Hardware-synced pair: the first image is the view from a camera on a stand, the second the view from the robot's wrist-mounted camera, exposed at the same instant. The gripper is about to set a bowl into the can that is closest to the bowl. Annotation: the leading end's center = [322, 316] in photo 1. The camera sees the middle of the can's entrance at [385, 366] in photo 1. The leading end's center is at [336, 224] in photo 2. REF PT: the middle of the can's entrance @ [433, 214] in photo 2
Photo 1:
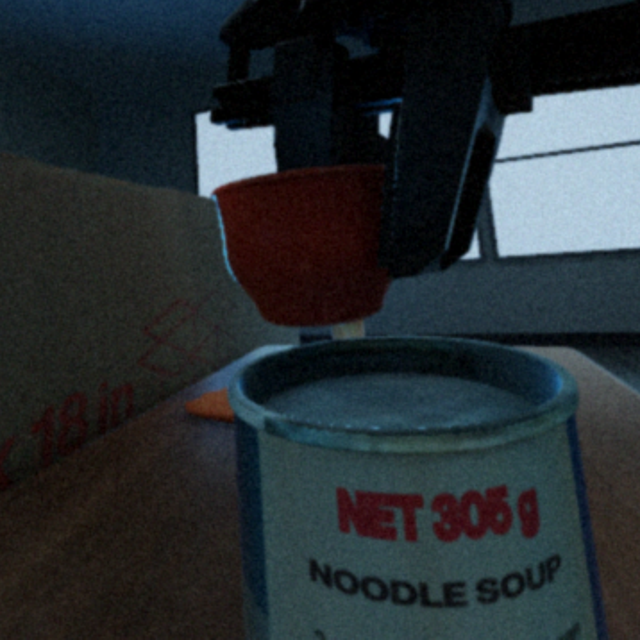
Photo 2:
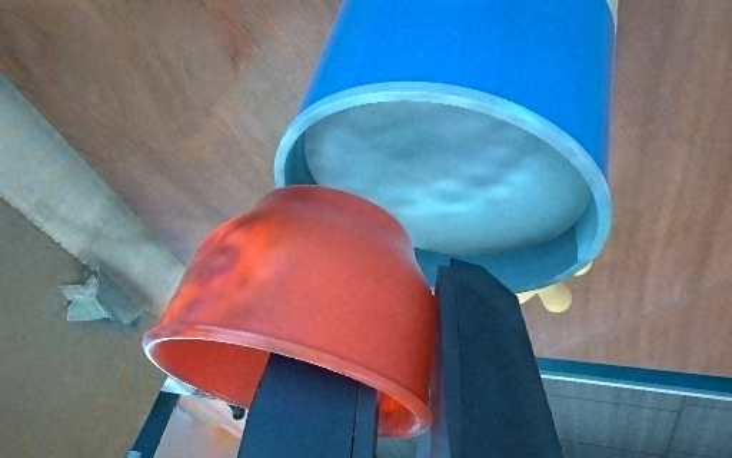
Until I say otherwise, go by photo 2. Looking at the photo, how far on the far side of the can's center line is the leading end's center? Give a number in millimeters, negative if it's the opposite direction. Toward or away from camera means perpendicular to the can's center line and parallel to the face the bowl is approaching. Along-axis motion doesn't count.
-2.2

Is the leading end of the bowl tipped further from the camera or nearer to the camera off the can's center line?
nearer

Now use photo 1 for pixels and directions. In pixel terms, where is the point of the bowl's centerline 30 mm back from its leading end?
[309, 191]

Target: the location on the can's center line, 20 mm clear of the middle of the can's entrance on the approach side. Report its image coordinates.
[376, 267]

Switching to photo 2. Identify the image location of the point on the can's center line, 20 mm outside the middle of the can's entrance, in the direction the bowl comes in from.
[412, 306]

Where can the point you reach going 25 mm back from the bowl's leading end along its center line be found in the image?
[297, 353]

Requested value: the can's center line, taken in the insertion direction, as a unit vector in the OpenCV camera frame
[0.24, -0.82, 0.52]

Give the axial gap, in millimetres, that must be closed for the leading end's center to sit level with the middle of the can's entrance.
9.1 mm

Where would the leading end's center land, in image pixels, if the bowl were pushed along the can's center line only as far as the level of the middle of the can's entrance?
[349, 185]

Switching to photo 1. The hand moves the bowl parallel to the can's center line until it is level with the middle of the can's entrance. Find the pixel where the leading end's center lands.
[325, 355]

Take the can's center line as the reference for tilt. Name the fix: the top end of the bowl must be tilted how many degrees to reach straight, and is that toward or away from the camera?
3 degrees away from the camera

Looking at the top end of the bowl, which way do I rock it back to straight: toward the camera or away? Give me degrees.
Away from the camera, 3°

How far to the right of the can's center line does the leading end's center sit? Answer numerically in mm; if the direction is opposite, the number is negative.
-12.8

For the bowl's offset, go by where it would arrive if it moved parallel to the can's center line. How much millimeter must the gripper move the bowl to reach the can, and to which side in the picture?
12.8 mm to the right

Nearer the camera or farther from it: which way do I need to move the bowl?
Nearer the camera.

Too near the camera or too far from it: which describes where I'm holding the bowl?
Too far from it.
